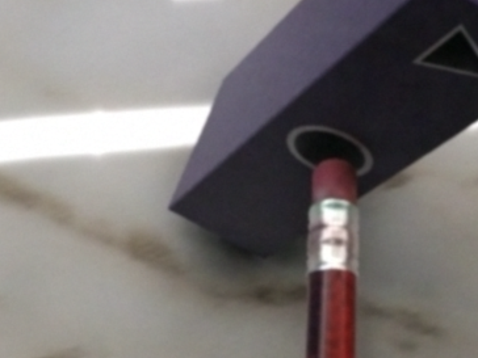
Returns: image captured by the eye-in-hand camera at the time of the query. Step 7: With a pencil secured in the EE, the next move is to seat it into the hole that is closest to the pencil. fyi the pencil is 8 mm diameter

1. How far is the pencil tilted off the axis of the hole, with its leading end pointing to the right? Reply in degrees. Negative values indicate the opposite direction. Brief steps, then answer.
Leading end at (335, 167)
20 mm back along its center line: (332, 283)
If it were straight, that would be at (299, 278)
The difference has a component of 32.7 px to the right
At about 6.54 px/mm, that's 32.7 / 6.54 = 5.0 mm
Its tail end leans asin(5.0 / 20) = 14° that way, so its leading end points to the left
=> -14
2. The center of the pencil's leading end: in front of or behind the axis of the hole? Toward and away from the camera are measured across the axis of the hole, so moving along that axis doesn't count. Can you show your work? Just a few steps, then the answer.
Leading end at (335, 167), hole at (329, 152)
Gap along the axis ≈ 3.8 mm
Pushed straight in, it lands at (341, 148)
Its miss has a component of 6.9 px toward the viewer
Scale that way ≈ 2.97 px/mm
Offset = 6.9 / 2.97 = 2.3 mm
=> in front
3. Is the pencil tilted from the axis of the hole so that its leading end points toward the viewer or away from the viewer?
away
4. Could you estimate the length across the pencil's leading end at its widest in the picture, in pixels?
43 px
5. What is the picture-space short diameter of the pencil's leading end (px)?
22 px
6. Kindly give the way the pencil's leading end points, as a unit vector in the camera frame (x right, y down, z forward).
[0.01, -0.74, 0.67]
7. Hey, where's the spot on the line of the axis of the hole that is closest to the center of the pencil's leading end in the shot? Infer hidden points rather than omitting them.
(323, 171)
